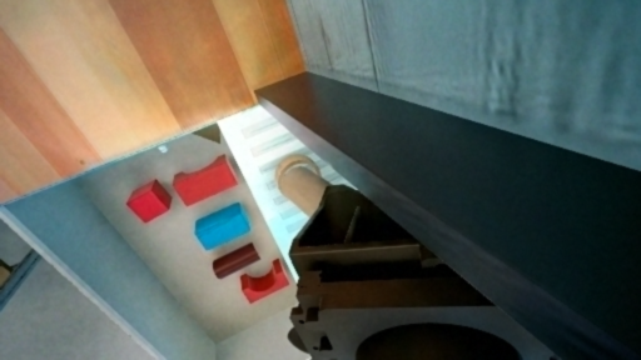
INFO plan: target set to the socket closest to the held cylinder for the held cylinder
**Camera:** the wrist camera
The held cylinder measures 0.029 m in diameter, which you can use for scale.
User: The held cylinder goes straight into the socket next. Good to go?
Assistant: No. Tilt the held cylinder's tail end 12° left, pivoting on its leading end. Shift the held cylinder 7.2 mm right and 8.0 mm down in the image. Then push it straight in.
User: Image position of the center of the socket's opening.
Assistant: (300, 180)
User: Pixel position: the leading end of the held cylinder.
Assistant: (297, 183)
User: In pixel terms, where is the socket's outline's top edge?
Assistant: (299, 163)
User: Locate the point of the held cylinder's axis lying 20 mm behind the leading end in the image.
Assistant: (309, 192)
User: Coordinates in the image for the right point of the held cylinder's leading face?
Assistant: (313, 179)
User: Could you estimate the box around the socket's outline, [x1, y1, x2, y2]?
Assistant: [282, 163, 317, 197]
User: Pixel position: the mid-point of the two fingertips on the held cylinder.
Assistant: (340, 202)
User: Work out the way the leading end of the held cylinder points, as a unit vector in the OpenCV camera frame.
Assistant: [-0.52, -0.34, 0.78]
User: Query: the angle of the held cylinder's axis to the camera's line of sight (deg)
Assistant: 35°
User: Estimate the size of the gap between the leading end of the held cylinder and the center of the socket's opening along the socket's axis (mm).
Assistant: 19.7 mm
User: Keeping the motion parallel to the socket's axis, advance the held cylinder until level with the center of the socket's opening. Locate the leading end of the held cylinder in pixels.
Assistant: (291, 173)
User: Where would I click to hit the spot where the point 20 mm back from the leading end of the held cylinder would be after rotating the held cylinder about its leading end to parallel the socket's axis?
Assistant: (304, 194)
